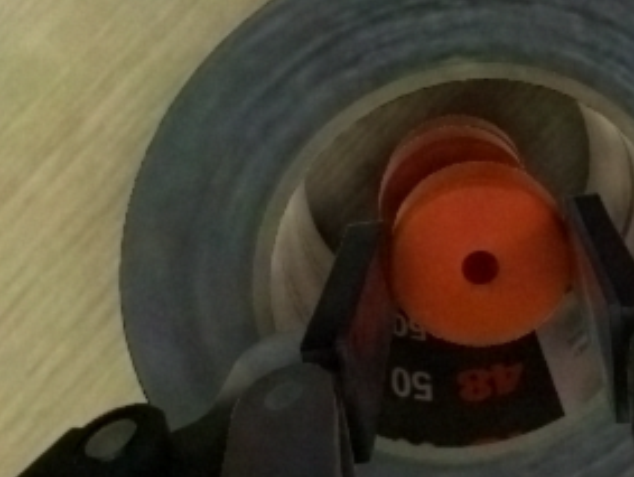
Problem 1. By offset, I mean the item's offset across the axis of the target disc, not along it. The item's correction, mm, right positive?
-2.8 mm
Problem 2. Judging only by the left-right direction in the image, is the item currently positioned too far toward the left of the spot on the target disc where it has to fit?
No
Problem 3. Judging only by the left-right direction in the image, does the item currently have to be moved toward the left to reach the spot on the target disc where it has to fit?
Yes
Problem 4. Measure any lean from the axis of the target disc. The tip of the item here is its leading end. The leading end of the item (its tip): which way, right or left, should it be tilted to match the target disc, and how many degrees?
Left, 8°
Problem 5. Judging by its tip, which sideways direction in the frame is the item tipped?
Right
